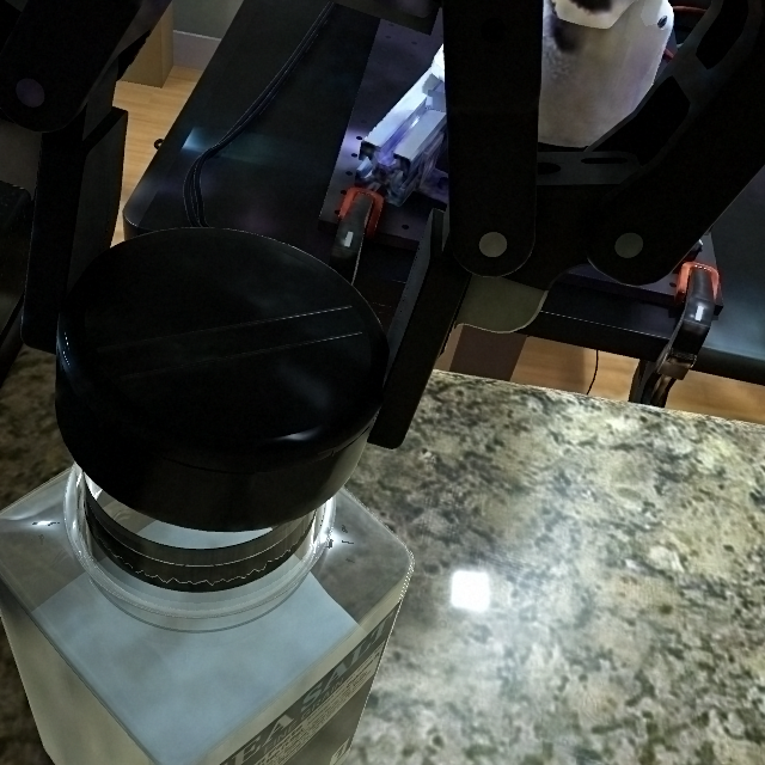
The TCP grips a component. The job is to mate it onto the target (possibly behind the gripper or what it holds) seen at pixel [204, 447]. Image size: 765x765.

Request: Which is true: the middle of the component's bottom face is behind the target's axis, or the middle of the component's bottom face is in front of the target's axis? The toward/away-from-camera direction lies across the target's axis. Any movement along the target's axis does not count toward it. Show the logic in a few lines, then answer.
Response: Lower end at (216, 405), target at (204, 447)
Gap along the axis ≈ 17.5 mm
Pushed straight on, it lands at (215, 463)
Its miss has a component of 16.1 px toward the viewer
Scale that way ≈ 4.11 px/mm
Offset = 16.1 / 4.11 = 3.9 mm
=> In front
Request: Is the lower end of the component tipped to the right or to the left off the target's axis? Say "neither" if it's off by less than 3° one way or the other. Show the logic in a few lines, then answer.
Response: Lower end at (216, 405)
10 mm back along its center line: (225, 367)
If it were straight, that would be at (218, 367)
The difference has a component of 7.3 px to the right
At about 5.92 px/mm, that's 7.3 / 5.92 = 1.2 mm
Its back end leans asin(1.2 / 10) = 7° that way, so its lower end points to the left
=> Left
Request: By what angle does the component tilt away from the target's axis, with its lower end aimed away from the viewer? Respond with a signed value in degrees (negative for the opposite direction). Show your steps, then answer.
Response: If it were straight, the component would be seen about 40° from end-on
It's seen about 42° from end-on
Its back end leans 42 - 40 = 2° away from the viewer, so its lower end points toward the viewer
=> -2
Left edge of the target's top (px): (73, 446)
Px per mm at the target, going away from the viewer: 4.1
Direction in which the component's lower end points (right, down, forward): [-0.27, 0.67, 0.69]
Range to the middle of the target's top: 18.0 cm
